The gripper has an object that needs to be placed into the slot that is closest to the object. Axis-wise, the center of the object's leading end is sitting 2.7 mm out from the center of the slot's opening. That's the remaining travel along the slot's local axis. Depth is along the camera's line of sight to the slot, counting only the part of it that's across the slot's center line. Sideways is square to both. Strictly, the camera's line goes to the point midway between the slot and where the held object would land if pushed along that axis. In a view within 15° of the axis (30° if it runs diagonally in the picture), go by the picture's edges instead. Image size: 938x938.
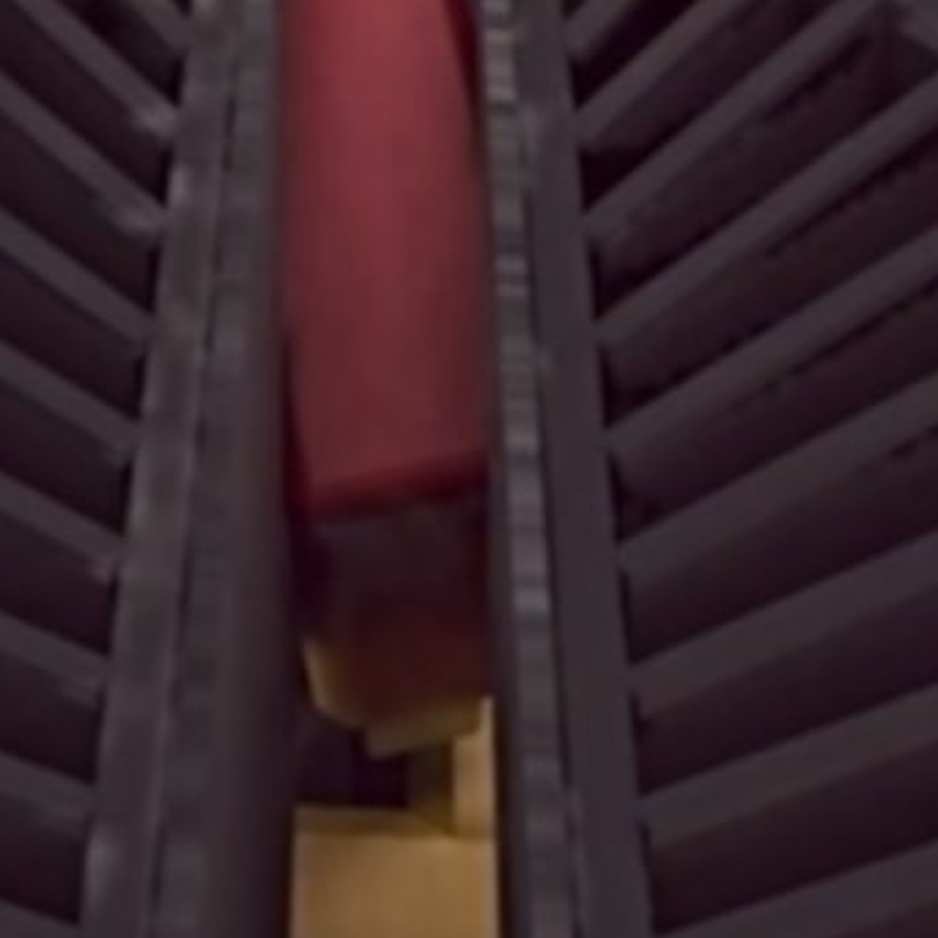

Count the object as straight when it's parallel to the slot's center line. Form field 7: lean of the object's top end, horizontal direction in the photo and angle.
Left, 6°
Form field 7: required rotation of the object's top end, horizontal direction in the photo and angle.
Right, 6°
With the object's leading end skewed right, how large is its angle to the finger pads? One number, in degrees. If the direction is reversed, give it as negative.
0
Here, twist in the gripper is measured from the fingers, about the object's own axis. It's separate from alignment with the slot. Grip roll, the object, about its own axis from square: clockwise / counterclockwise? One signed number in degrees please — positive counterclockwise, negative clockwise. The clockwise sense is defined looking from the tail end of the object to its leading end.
12
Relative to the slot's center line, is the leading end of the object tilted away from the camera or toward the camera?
Away
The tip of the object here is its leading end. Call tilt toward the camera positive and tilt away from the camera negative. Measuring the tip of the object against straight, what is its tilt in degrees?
-11°
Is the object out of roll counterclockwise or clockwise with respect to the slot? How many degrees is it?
Counterclockwise, 13 degrees
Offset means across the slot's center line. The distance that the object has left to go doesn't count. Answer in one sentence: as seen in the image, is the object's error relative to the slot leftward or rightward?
Its error is rightward.
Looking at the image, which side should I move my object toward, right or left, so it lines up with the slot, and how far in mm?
Left, 1.4 mm
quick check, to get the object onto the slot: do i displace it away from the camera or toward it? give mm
toward the camera, 1.0 mm
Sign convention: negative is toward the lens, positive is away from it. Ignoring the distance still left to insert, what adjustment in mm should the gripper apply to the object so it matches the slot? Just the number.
-1.0
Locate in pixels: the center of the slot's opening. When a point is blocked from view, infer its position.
(336, 630)
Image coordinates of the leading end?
(391, 597)
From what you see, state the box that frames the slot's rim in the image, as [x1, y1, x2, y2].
[232, 446, 440, 824]
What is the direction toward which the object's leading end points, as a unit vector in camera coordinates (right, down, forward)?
[0.02, 0.39, 0.92]
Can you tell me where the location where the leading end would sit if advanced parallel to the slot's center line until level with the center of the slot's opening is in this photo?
(380, 623)
